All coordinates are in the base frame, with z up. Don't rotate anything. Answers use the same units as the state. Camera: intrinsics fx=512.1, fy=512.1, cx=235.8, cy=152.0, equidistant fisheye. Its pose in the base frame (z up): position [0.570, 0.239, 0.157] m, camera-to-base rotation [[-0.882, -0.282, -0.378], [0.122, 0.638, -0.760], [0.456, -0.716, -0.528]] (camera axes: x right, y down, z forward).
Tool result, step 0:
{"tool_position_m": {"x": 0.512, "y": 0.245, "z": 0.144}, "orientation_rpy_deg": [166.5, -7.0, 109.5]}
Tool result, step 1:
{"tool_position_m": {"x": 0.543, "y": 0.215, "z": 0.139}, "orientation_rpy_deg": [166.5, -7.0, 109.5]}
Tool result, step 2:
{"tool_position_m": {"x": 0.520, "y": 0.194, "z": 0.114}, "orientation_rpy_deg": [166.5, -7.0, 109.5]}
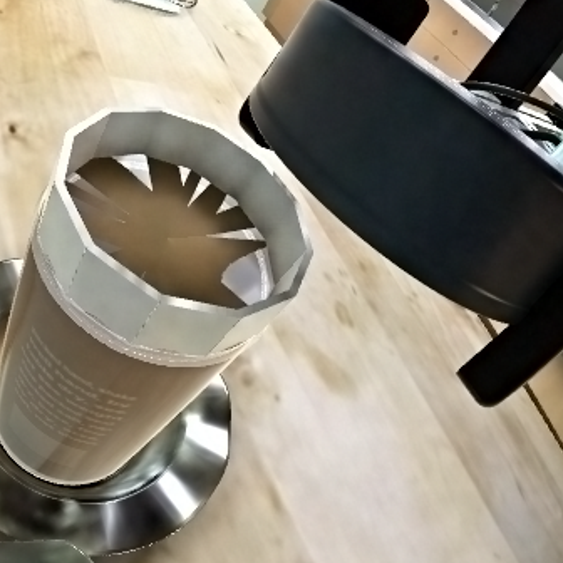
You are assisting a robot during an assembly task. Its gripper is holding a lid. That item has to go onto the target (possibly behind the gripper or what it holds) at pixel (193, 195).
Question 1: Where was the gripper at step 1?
{"x": 0.543, "y": 0.215, "z": 0.139}
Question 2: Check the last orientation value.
[166.5, -7.0, 109.5]
